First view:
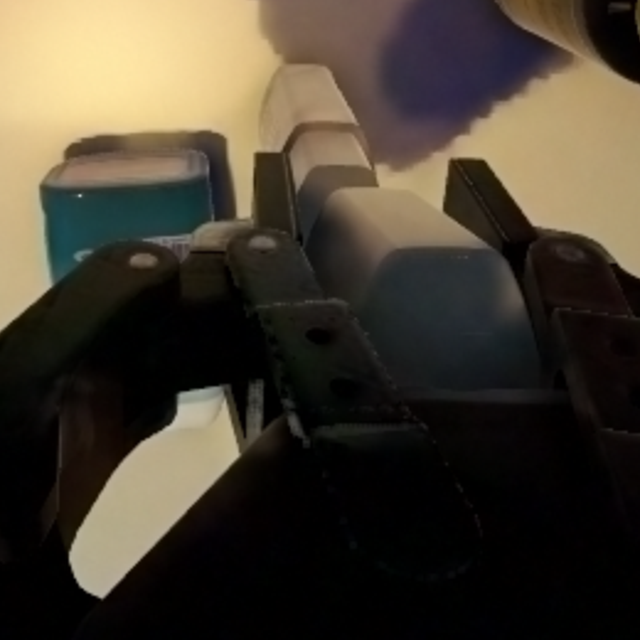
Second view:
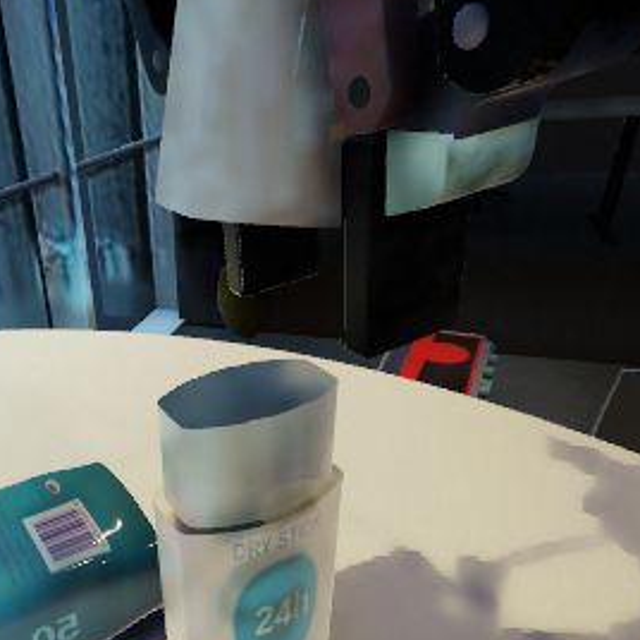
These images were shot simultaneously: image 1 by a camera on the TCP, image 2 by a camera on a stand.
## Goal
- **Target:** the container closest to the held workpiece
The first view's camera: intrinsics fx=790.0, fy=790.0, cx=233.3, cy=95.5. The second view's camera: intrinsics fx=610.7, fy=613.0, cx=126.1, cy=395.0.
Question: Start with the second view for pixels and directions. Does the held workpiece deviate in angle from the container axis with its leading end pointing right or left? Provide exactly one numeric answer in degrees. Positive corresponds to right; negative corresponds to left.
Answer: -10

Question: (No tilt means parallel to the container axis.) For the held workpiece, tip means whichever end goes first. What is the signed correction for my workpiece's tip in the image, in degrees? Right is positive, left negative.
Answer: 10°

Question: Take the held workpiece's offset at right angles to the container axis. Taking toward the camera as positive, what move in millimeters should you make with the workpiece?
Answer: 2 mm

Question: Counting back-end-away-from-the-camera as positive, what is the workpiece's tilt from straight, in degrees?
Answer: 4 degrees
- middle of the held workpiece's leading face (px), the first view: [369, 305]
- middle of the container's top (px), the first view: [336, 244]
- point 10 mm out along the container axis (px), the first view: [342, 263]
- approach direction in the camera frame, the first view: [0.00, -0.26, 0.97]
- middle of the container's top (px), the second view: [248, 389]
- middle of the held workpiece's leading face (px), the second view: [274, 211]
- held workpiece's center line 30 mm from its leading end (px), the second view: [308, 31]
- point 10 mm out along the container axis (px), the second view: [248, 348]
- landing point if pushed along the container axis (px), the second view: [272, 385]
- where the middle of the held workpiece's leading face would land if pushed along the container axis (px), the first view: [342, 223]
